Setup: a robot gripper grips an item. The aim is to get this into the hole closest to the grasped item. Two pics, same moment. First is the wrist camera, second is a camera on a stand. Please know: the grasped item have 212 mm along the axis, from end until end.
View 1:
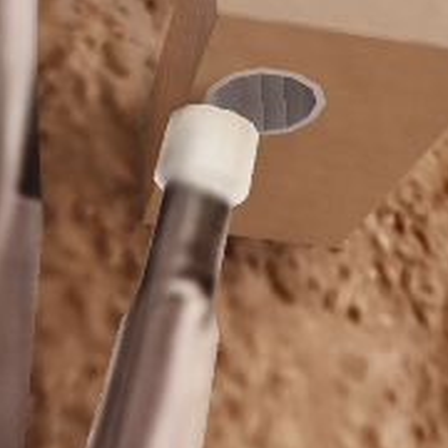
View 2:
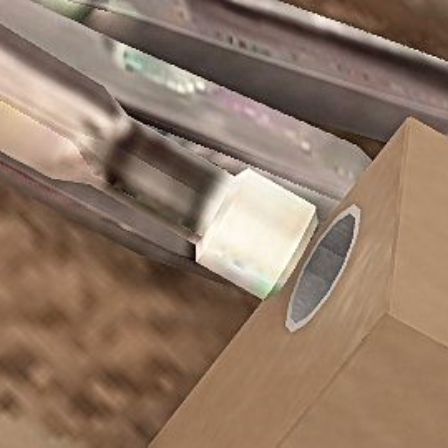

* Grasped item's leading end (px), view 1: (214, 122)
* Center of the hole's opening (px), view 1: (263, 103)
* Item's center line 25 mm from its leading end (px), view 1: (191, 224)
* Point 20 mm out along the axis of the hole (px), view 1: (266, 184)
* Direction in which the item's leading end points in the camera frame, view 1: [0.25, -0.82, 0.52]
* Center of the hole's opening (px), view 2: (322, 268)
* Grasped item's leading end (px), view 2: (297, 257)
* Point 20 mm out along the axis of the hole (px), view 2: (229, 217)
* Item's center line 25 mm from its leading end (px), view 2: (180, 190)
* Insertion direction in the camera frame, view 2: [0.85, 0.46, 0.27]
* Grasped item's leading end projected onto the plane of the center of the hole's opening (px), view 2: (307, 262)
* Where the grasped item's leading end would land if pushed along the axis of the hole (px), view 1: (214, 114)

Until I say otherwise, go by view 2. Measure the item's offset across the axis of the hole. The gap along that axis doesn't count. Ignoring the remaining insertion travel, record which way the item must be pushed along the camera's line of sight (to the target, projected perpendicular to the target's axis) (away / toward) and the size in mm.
Toward, 11.7 mm

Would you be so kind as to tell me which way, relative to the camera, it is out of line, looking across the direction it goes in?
Away from the camera

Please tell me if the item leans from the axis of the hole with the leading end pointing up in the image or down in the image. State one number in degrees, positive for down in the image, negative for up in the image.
1

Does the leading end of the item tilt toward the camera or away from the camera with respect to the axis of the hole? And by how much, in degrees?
11° toward
